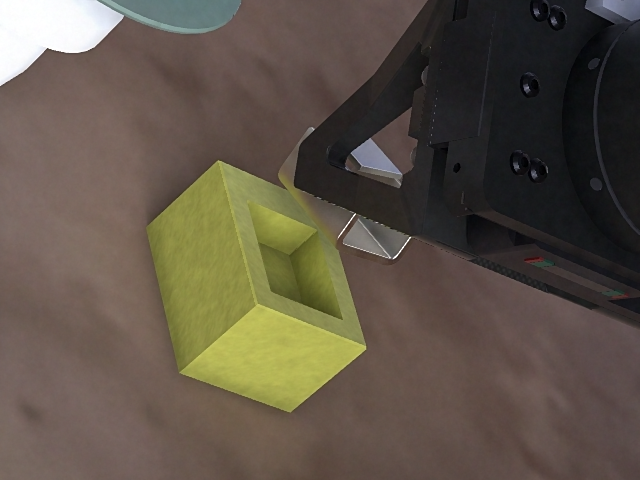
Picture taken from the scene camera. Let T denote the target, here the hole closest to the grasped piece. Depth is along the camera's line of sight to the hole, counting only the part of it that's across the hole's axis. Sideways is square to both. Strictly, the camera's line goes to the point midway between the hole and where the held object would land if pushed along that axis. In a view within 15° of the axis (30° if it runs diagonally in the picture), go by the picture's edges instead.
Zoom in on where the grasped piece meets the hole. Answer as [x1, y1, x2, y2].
[170, 90, 460, 380]
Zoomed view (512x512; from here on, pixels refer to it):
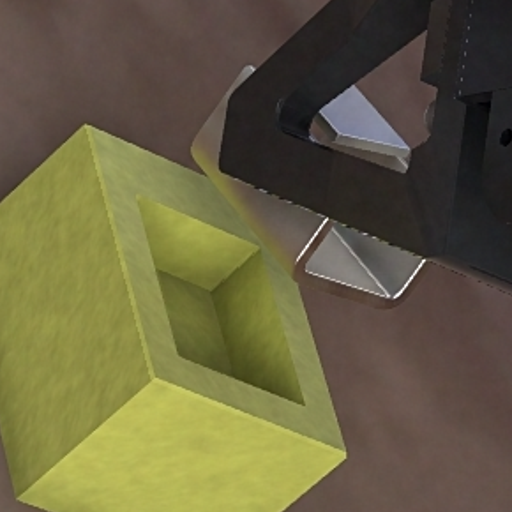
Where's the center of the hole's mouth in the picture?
(220, 299)
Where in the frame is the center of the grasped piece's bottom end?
(287, 235)
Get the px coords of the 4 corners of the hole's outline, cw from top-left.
(134, 193), (259, 246), (305, 407), (178, 356)
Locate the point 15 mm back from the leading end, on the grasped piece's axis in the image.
(343, 159)
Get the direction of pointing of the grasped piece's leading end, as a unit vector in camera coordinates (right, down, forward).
[-0.56, 0.77, 0.29]
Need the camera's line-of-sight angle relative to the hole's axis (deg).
61
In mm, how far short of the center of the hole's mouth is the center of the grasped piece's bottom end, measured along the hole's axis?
16.5 mm
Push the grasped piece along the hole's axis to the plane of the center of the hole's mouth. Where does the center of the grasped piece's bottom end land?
(217, 297)
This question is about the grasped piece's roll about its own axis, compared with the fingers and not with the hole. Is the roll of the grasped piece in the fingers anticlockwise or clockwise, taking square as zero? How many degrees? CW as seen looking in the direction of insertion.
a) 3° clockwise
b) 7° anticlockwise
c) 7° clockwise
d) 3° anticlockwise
b
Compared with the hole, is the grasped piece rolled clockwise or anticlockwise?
Anticlockwise
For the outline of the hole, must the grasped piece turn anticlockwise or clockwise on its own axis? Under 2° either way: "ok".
Clockwise
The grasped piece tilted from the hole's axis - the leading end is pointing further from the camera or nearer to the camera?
Nearer
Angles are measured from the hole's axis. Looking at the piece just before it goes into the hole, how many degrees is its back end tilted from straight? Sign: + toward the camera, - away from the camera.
-11°
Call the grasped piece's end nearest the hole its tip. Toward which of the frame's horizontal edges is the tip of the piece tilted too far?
Toward the bottom edge
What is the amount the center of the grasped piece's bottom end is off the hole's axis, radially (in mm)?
0.6
